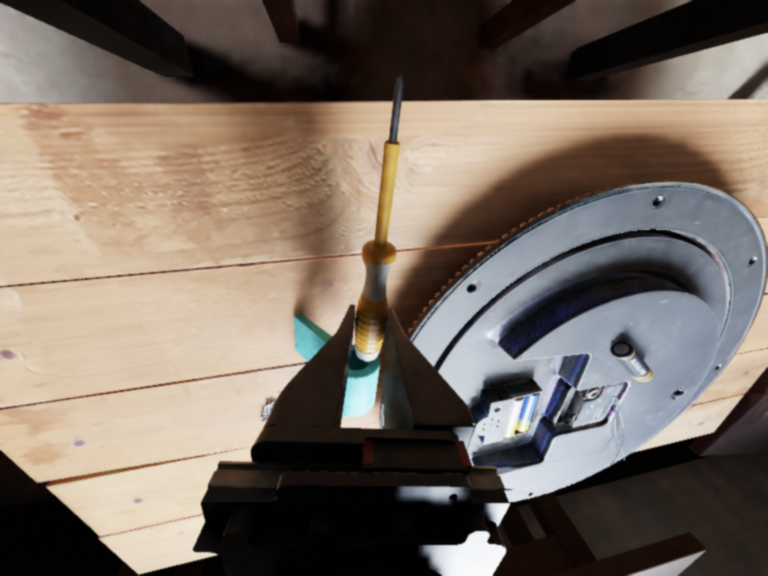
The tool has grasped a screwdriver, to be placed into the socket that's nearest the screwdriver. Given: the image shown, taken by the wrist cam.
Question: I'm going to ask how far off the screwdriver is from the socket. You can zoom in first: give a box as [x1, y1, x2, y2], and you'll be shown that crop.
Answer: [310, 240, 470, 400]
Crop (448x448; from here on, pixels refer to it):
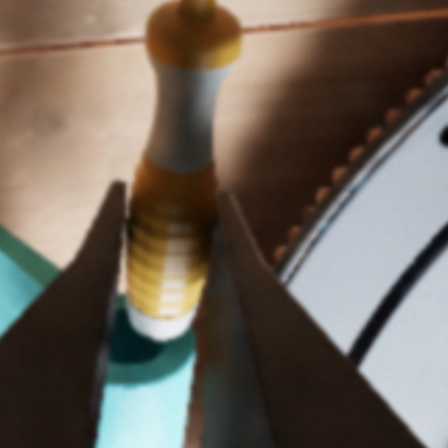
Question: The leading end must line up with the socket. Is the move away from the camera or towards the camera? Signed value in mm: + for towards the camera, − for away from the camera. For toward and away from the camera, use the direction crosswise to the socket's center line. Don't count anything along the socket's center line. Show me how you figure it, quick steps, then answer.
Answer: Leading end at [159, 321], socket at [127, 335]
Gap along the axis ≈ 4.2 mm
Pushed straight in, it lands at [157, 335]
Its miss has a component of 1.8 px away from the camera
Scale that way ≈ 2.98 px/mm
Offset = 1.8 / 2.98 = 0.6 mm
=> 0.6
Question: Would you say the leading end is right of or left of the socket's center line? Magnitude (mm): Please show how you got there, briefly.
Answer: Leading end at [159, 321], socket at [127, 335]
Gap along the axis ≈ 4.2 mm
Pushed straight in, it lands at [157, 335]
Its miss has a component of 30.0 px right
Scale that way ≈ 4.43 px/mm
Offset = 30.0 / 4.43 = 6.8 mm
=> Right, 6.8 mm
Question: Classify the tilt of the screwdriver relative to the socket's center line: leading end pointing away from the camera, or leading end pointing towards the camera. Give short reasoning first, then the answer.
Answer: If it were straight, the screwdriver would be seen about 51° from end-on
It's seen about 40° from end-on
Its rear end leans 51 - 40 = 11° towards the camera, so its leading end points away from the camera
=> Away
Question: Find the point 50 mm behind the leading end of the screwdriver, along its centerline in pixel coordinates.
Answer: [180, 142]
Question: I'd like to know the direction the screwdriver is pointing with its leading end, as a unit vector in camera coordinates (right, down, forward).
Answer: [-0.12, 0.81, 0.58]
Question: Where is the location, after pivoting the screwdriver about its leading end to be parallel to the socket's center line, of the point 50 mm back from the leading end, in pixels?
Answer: [181, 119]
